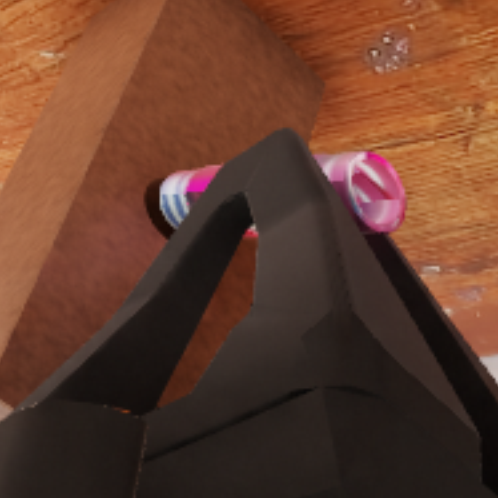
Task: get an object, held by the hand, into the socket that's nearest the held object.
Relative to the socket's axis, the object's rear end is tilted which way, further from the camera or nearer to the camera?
nearer
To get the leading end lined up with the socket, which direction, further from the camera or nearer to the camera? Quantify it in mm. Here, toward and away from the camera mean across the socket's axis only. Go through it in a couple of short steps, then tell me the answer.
Leading end at (187, 203), socket at (176, 212)
Gap along the axis ≈ 4.1 mm
Pushed straight in, it lands at (173, 210)
Its miss has a component of 1.9 px nearer to the camera
Scale that way ≈ 3.84 px/mm
Offset = 1.9 / 3.84 = 0.5 mm
=> 0.5 mm further
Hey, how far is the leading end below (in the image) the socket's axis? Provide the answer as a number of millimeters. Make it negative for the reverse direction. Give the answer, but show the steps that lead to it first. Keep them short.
Leading end at (187, 203), socket at (176, 212)
Gap along the axis ≈ 4.1 mm
Pushed straight in, it lands at (173, 210)
Its miss has a component of 3.7 px toward the top of the picture
Scale that way ≈ 5.48 px/mm
Offset = 3.7 / 5.48 = 0.7 mm
=> -0.7
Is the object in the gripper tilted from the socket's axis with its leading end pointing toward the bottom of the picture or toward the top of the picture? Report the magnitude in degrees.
11 deg up
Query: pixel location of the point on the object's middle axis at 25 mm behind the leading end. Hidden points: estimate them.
(271, 198)
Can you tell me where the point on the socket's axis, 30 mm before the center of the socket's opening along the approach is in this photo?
(296, 158)
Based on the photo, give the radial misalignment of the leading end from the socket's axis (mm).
0.8
